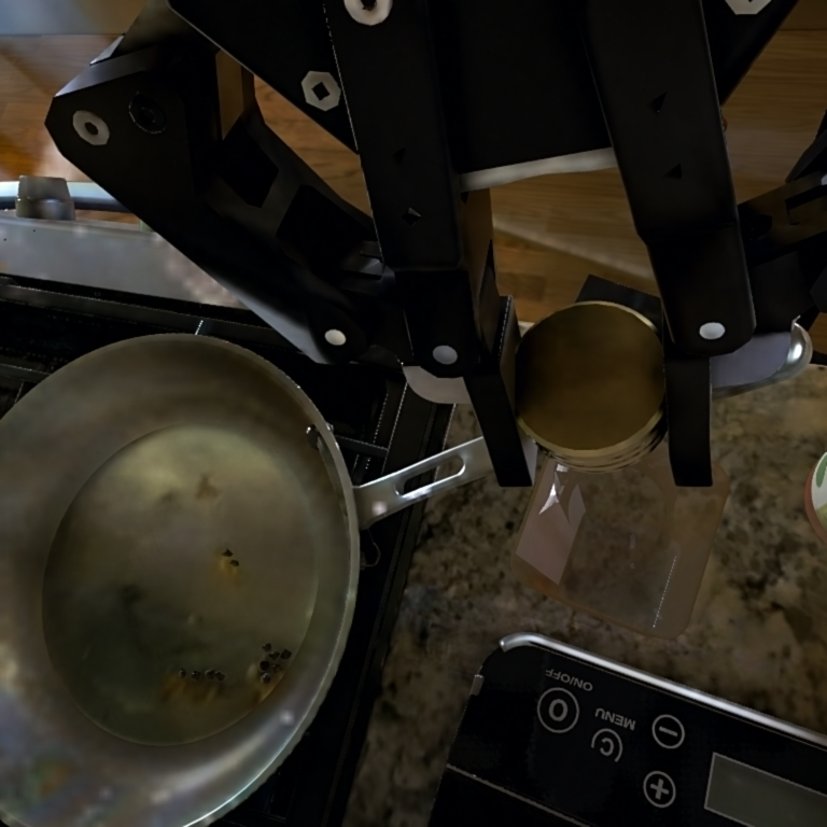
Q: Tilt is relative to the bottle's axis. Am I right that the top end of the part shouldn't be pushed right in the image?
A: No
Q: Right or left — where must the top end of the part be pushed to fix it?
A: It must be pushed to the right.
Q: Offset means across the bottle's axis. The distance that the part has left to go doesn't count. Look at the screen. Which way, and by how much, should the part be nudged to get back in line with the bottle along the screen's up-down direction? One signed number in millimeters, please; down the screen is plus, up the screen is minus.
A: +16 mm
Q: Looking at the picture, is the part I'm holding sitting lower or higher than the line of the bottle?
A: higher
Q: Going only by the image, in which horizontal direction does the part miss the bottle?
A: Leftward
